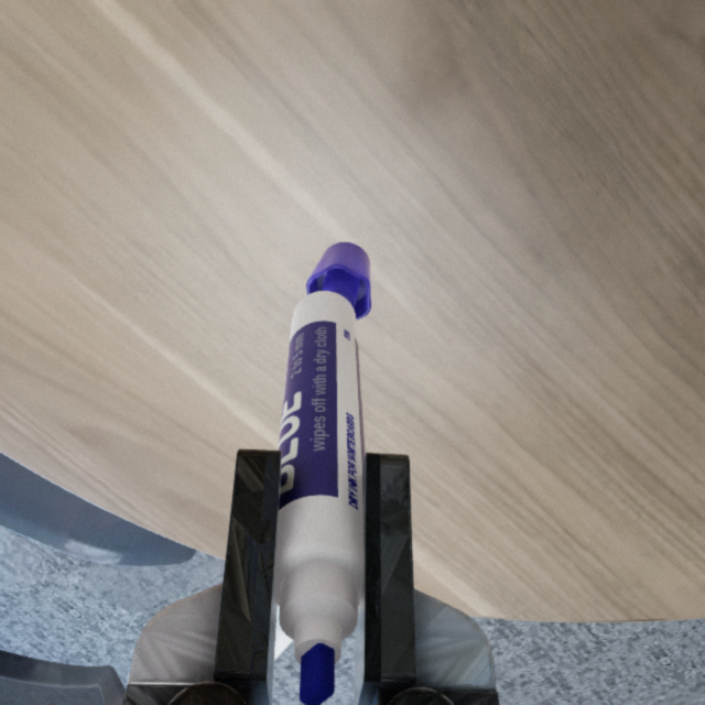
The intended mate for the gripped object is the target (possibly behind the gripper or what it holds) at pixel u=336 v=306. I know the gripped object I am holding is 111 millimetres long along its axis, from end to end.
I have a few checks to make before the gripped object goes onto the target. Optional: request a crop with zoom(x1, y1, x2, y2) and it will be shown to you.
zoom(250, 240, 400, 390)
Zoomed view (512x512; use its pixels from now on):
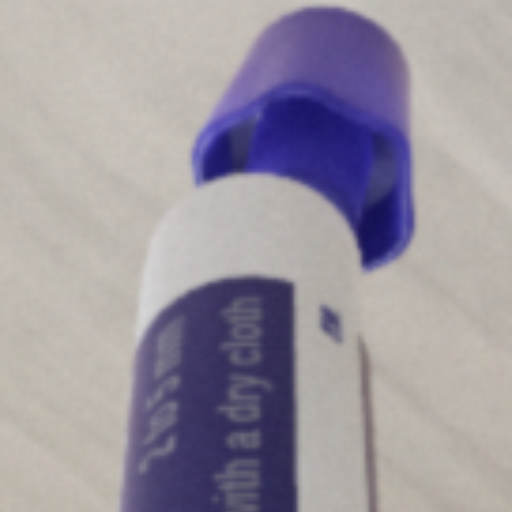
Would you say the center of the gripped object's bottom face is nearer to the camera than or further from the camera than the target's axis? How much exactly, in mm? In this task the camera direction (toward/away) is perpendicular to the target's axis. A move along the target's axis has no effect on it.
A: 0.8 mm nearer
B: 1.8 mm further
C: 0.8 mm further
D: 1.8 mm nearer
C
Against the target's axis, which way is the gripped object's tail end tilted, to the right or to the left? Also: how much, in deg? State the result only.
right, 6 degrees
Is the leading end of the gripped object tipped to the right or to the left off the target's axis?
left
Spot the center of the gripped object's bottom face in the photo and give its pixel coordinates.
(254, 269)
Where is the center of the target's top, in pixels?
(296, 226)
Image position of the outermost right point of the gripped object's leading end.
(359, 288)
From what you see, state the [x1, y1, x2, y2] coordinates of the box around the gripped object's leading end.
[146, 171, 362, 362]
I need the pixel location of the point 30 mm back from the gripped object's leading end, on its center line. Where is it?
(250, 473)
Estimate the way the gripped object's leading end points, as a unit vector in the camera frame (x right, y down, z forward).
[-0.02, -0.51, 0.86]
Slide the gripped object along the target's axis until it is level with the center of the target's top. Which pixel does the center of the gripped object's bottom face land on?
(264, 227)
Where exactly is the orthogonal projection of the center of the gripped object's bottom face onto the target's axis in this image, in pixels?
(287, 268)
